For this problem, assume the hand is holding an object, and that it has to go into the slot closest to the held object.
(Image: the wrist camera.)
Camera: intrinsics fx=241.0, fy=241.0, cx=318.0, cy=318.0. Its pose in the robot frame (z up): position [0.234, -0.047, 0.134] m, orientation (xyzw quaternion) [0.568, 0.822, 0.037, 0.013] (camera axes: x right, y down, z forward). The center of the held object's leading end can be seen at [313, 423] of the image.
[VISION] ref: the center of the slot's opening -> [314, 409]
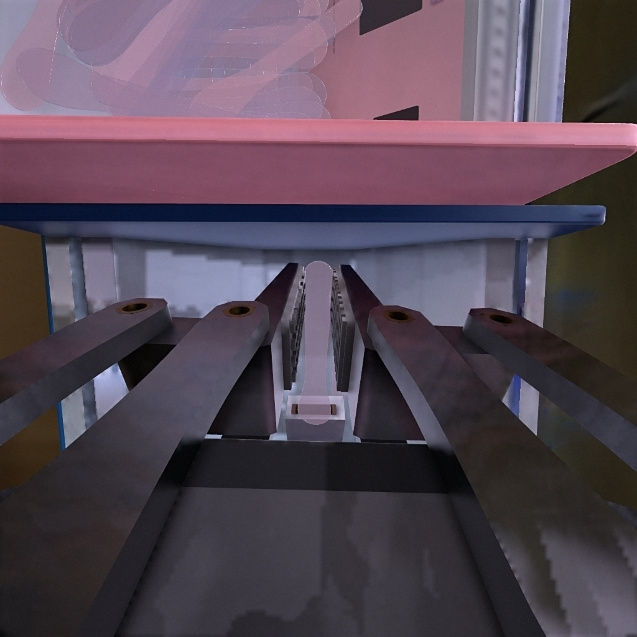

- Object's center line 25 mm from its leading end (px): [314, 402]
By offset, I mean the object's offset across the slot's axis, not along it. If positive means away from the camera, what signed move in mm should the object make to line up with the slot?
+12.4 mm
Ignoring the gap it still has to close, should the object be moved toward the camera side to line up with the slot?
No
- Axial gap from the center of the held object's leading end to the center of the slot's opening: 1.4 mm
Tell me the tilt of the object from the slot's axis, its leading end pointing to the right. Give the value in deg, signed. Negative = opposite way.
-0.4
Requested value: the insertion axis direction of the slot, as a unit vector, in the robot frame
[0.79, 0.29, -0.53]
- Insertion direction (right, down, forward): [-0.02, 0.80, 0.60]
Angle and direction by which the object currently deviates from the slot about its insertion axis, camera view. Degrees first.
6.0° clockwise
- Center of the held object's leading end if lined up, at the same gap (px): [314, 408]
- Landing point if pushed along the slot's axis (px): [313, 424]
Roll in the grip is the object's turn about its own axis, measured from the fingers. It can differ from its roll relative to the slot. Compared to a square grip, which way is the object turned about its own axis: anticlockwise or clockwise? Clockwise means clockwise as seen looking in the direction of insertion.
Clockwise
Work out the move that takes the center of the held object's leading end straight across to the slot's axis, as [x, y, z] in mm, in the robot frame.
[-6.2, -2.2, -10.5]
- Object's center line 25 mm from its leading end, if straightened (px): [314, 403]
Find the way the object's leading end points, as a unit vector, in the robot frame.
[0.80, 0.28, -0.53]
